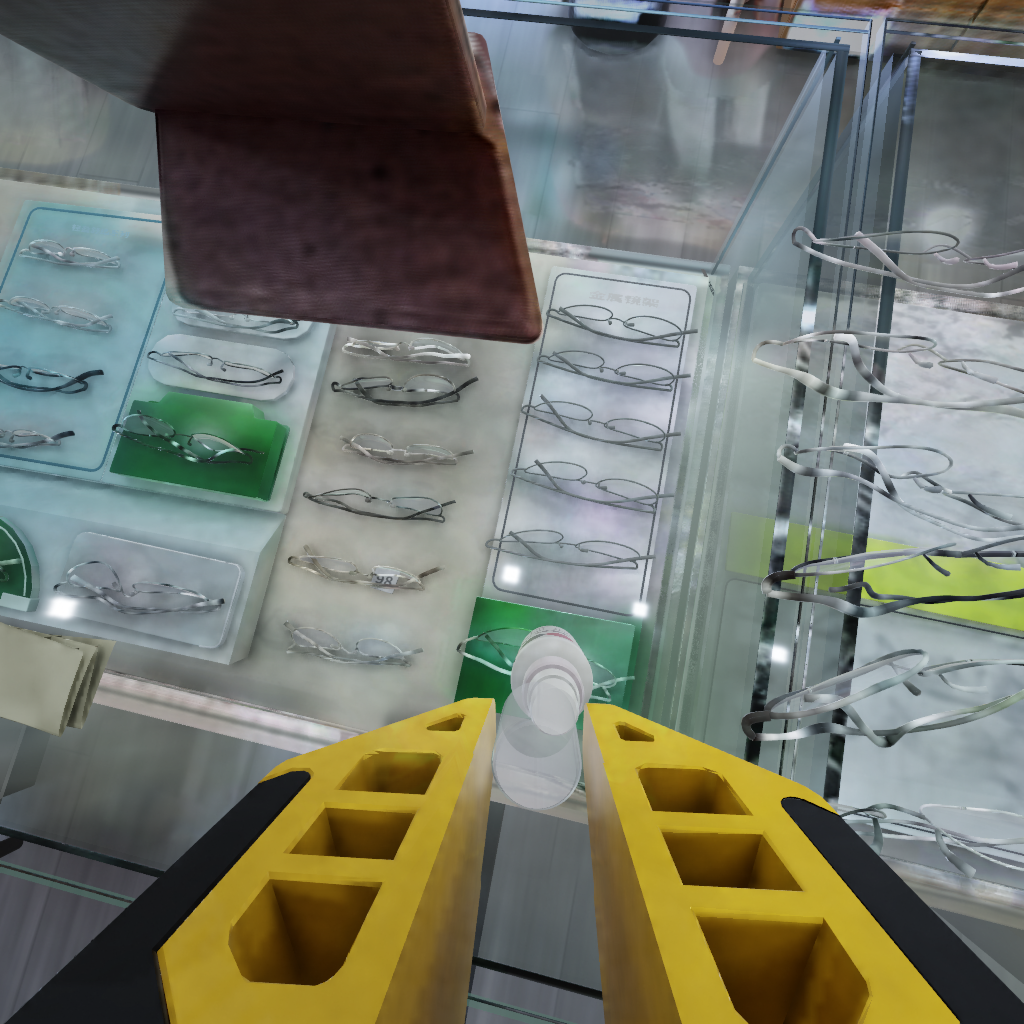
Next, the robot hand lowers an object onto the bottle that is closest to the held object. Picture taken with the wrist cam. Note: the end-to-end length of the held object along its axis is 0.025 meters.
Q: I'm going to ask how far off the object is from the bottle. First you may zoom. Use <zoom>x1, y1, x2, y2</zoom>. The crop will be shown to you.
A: <zoom>430, 620, 610, 800</zoom>
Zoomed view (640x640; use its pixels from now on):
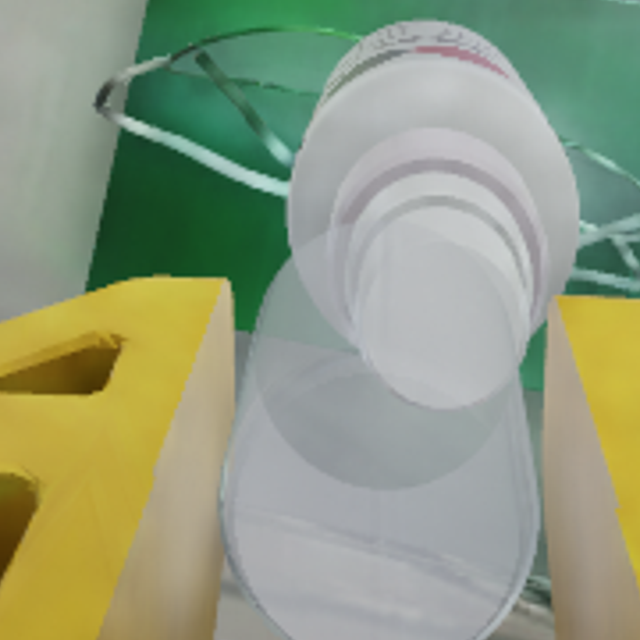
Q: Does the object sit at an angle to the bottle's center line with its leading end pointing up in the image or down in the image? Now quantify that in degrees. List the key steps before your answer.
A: Leading end at x=383, y=353
20 mm back along its center line: x=378, y=479
If it were straight, that would be at x=378, y=452
The difference has a component of 27.6 px down in the image
At about 20.73 px/mm, that's 27.6 / 20.73 = 1.3 mm
Its rear end leans asin(1.3 / 20) = 4° that way, so its leading end points up in the image
Answer: 4 degrees up
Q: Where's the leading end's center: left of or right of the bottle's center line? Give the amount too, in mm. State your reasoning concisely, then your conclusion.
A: Leading end at x=383, y=353, bottle at x=442, y=324
Gap along the axis ≈ 18.2 mm
Pushed straight on, it lands at x=386, y=290
Its miss has a component of 55.5 px left
Scale that way ≈ 13.82 px/mm
Offset = 55.5 / 13.82 = 4.0 mm
Answer: 4.0 mm left
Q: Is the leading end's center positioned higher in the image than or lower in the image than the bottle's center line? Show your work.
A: Leading end at x=383, y=353, bottle at x=442, y=324
Gap along the axis ≈ 18.2 mm
Pushed straight on, it lands at x=386, y=290
Its miss has a component of 33.5 px up in the image
Scale that way ≈ 14.47 px/mm
Offset = 33.5 / 14.47 = 2.3 mm
Answer: Higher
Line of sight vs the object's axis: 17 degrees
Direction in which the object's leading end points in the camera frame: [0.06, 0.09, 0.99]
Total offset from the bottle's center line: 4.6 mm
